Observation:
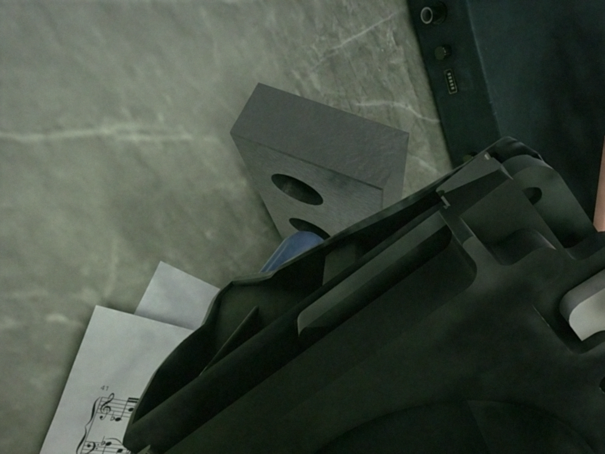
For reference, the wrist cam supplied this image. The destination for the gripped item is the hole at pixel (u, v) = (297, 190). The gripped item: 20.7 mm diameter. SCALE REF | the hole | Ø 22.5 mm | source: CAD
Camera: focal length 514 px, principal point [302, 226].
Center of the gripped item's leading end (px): [318, 240]
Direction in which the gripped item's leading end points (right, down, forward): [0.58, -0.76, 0.30]
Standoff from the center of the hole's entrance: 1.5 cm
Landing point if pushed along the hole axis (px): [334, 207]

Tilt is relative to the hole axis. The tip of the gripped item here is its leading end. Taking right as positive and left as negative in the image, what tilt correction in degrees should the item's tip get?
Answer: -10°

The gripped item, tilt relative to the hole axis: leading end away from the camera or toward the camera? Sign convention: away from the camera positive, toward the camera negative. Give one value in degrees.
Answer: +2

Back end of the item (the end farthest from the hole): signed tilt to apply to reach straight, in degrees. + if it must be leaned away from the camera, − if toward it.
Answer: 2°

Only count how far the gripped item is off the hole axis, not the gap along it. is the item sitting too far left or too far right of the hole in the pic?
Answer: too far right

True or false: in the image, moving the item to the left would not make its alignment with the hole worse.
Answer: True
